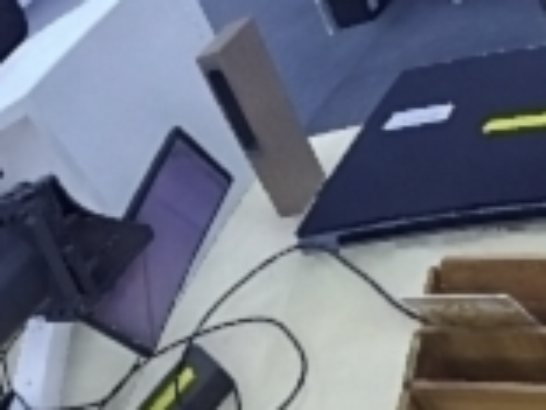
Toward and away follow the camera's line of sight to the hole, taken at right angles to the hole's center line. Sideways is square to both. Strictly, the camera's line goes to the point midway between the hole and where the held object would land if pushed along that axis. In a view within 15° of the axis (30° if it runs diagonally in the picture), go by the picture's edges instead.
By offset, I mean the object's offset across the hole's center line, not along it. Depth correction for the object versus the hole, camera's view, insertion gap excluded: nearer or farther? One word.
nearer

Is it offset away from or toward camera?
Away

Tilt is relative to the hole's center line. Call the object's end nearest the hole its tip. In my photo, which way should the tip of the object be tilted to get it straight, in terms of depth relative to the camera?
Away from the camera

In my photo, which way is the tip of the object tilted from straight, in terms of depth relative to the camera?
Toward the camera
